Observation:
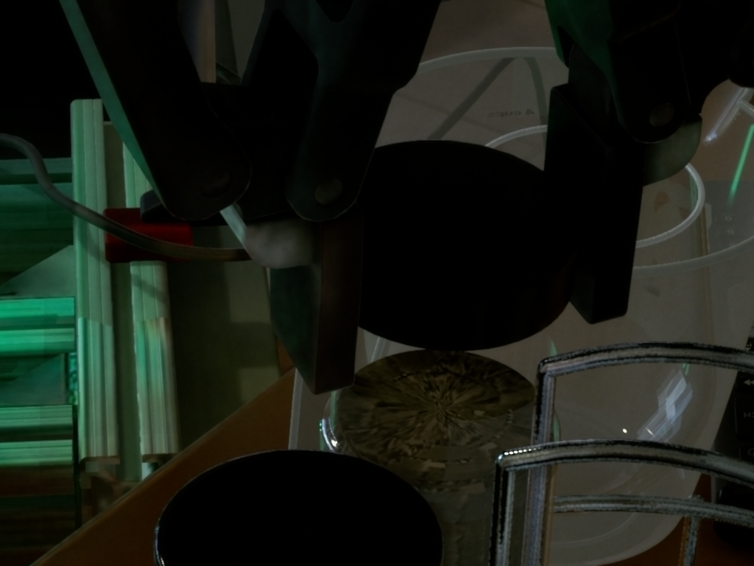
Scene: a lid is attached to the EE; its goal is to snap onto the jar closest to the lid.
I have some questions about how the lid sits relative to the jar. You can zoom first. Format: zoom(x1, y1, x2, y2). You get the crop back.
zoom(210, 80, 670, 540)
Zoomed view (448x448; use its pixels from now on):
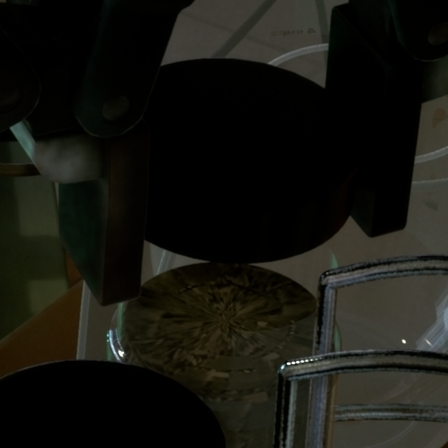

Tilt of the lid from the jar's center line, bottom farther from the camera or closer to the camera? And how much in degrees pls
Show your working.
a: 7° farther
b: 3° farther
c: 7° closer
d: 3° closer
If it were straight, the lid would be seen about 57° from end-on
It's seen about 54° from end-on
Its top leans 57 - 54 = 3° closer to the camera, so its bottom points farther from the camera
Answer: b

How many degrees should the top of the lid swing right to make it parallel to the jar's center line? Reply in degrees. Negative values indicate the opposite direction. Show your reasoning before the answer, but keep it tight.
Bottom at [225, 184]
10 mm back along its center line: [231, 138]
If it were straight, that would be at [228, 136]
The difference has a component of 2.8 px right
At about 5.77 px/mm, that's 2.8 / 5.77 = 0.5 mm
Its top leans asin(0.5 / 10) = 3° that way, so its bottom points left
Answer: -3

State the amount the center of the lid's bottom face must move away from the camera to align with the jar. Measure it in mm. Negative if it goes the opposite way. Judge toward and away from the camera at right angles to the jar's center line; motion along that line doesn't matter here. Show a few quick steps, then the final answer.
Bottom at [225, 184], jar at [225, 320]
Gap along the axis ≈ 28.2 mm
Pushed straight on, it lands at [218, 314]
Its miss has a component of 5.4 px farther from the camera
Scale that way ≈ 3.26 px/mm
Offset = 5.4 / 3.26 = 1.7 mm
Answer: -1.7

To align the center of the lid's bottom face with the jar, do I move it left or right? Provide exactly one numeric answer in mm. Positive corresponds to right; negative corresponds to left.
1.3

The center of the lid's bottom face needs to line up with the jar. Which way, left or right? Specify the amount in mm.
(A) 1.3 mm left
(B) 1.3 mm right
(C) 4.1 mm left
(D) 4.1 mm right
B

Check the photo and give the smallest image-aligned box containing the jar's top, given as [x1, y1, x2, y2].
[123, 261, 326, 383]

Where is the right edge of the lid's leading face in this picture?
[353, 196]

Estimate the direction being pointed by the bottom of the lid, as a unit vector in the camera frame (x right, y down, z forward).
[-0.08, 0.80, 0.60]

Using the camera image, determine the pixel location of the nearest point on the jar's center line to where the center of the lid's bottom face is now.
[232, 190]
